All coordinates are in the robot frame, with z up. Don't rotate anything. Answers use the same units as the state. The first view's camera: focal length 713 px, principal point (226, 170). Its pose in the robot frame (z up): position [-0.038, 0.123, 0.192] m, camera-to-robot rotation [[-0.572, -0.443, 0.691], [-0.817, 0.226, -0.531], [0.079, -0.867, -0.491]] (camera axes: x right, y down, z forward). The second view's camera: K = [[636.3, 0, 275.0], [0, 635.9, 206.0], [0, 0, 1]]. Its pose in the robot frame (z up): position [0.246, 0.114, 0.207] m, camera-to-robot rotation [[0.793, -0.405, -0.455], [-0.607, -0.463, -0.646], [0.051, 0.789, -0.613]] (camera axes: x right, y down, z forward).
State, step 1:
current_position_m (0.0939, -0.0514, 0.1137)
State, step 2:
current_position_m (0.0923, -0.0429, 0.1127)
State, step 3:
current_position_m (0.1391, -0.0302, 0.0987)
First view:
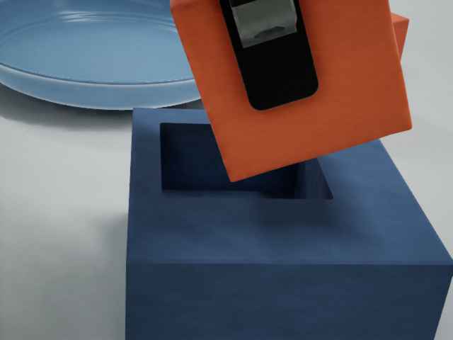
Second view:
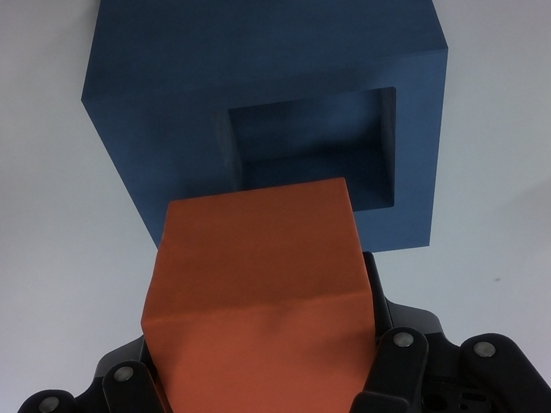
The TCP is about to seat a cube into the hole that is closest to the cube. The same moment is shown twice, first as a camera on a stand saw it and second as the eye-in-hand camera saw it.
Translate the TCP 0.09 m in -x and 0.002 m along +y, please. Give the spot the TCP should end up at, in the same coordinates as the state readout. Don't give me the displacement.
(0.0491, -0.0282, 0.0987)
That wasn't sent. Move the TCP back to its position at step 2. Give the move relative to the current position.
(-0.0468, -0.0127, 0.0140)
